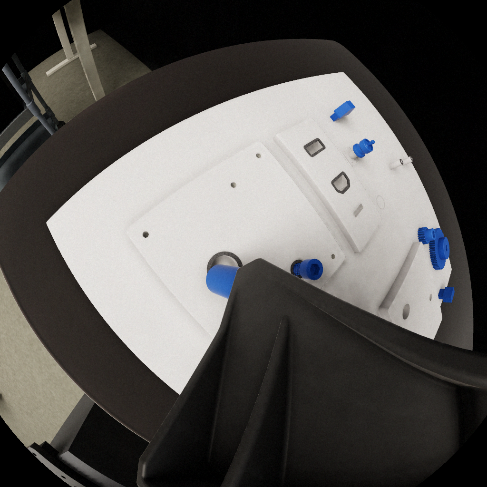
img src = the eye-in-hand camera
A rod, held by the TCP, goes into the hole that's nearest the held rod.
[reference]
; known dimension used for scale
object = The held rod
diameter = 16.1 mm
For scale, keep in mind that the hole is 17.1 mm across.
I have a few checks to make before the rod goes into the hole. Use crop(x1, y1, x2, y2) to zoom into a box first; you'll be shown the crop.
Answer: crop(170, 230, 270, 330)
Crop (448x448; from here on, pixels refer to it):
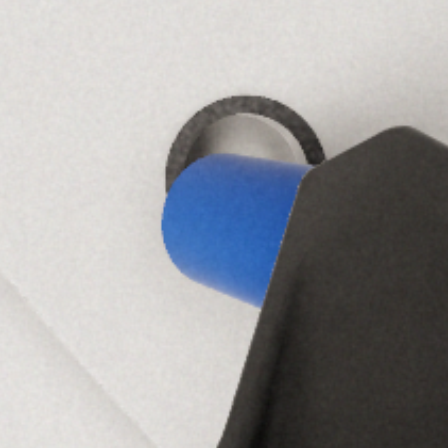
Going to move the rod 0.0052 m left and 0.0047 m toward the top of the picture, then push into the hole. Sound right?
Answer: No. That move goes the wrong way. Swing the rod's rear end 20.0° left and 4.4° toward the top of the picture, pivoting on its leading end. Move the rod 0.0052 m right and 0.0047 m toward the top of the picture. Then slide it straight in.
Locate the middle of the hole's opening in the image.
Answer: (248, 178)
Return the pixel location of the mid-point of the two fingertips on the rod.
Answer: (420, 196)
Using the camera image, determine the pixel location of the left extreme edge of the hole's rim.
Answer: (182, 178)
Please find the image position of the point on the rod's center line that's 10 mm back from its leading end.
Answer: (264, 232)
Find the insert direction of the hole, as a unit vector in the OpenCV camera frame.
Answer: [-0.27, 0.10, 0.96]
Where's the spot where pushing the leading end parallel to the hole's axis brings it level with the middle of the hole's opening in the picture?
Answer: (208, 214)
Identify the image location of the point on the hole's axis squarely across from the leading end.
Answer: (263, 180)
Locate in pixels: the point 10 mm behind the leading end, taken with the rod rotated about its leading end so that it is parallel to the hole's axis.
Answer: (234, 225)
